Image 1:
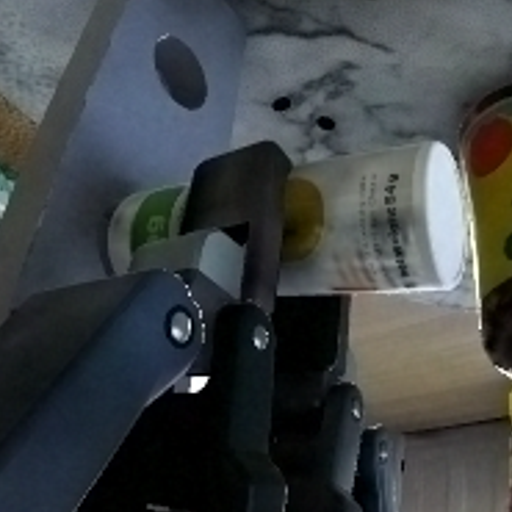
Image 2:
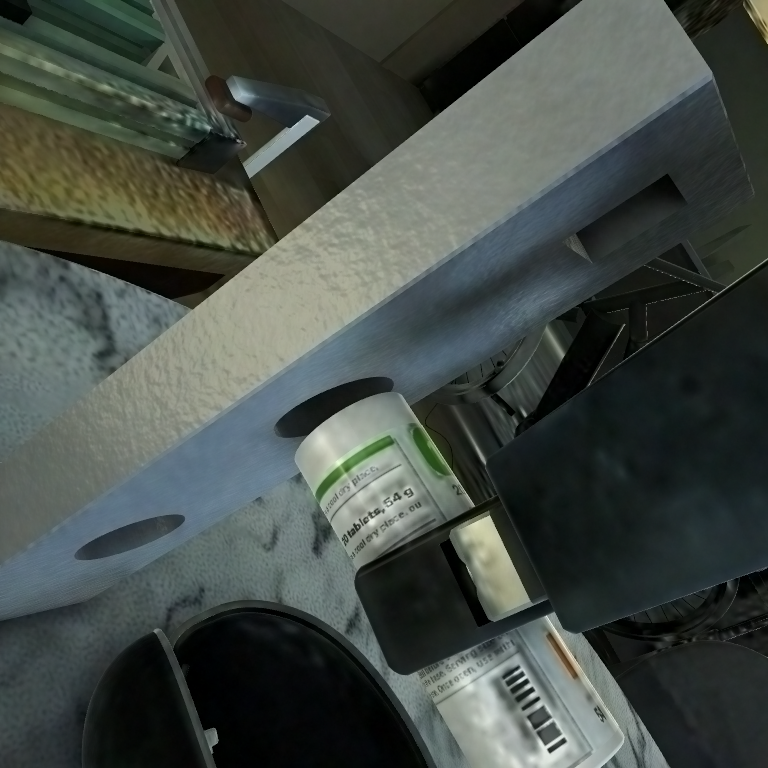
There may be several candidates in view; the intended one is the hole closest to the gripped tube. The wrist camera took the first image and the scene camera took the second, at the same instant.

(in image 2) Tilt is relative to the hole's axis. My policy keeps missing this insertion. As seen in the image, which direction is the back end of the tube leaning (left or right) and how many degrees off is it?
Right, 8 degrees
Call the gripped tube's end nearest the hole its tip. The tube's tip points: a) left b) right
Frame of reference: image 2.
a
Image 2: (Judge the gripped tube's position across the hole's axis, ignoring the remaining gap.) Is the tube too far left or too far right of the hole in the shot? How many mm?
Right, 1.3 mm
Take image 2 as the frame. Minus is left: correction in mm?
-1.3 mm
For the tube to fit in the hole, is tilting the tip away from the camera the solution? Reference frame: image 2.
No
